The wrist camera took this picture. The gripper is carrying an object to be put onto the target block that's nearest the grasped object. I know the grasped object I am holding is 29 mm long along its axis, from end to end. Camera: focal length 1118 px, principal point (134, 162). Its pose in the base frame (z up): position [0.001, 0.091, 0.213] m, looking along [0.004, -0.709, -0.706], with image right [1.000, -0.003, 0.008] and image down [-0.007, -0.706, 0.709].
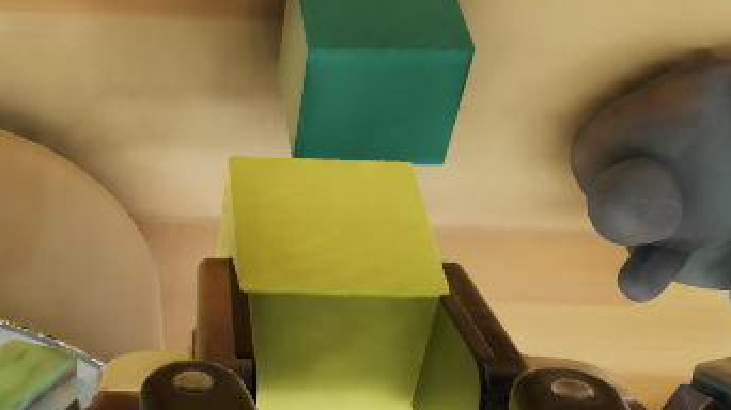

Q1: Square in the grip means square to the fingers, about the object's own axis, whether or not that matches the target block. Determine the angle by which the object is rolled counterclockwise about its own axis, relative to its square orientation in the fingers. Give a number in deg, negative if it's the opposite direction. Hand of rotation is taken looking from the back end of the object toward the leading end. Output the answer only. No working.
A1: -1.8
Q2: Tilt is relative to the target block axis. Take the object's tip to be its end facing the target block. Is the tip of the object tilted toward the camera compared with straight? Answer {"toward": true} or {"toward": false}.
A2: {"toward": false}
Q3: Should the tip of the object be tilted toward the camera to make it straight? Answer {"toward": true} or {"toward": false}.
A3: {"toward": true}
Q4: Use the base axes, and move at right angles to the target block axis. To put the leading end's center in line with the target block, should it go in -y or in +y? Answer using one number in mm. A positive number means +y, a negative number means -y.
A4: -0.8
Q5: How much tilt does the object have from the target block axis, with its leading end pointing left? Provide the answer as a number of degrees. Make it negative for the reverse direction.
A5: 0.8
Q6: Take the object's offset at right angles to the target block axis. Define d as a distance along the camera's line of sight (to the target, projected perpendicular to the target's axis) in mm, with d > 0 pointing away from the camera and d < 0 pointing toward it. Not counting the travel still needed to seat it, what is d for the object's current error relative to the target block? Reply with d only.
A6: -5.1
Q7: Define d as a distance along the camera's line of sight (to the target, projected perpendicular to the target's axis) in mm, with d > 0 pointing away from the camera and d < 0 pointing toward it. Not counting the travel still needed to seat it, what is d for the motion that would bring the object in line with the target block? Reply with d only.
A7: 5.1
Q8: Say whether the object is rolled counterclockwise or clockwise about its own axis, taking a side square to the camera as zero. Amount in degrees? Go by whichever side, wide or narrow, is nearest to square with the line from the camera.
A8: 15.0° clockwise
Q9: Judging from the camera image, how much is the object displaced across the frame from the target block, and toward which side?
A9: 15.8 mm toward the left
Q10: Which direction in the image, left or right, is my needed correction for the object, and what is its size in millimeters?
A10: Right, 15.8 mm
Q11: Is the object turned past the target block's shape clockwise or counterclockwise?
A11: clockwise
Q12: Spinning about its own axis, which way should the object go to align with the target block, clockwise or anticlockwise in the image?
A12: It should go anticlockwise.
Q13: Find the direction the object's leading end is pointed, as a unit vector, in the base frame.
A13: [0.01, -0.09, -1.00]
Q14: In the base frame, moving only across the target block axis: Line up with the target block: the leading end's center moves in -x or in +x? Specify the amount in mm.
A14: 16.6 mm +x
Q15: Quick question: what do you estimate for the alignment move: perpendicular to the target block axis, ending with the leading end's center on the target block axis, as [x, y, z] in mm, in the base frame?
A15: [16.6, -0.8, 0.0]
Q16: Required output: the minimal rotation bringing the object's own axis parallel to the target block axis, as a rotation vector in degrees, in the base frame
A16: [5, 1, 0]
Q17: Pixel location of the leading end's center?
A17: (307, 224)
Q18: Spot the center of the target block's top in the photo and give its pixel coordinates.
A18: (380, 111)
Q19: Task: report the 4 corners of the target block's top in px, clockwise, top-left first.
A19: (307, 48), (478, 47), (445, 167), (291, 168)
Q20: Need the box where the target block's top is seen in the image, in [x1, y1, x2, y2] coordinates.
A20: [291, 47, 478, 168]
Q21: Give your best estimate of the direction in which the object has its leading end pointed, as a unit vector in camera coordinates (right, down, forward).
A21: [0.00, -0.64, 0.77]
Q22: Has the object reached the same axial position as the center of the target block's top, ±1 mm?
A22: no
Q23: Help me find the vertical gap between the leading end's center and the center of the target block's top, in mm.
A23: 28.2
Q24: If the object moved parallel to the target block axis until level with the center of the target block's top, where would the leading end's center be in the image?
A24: (289, 108)
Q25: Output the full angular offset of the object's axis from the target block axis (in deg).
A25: 5.2
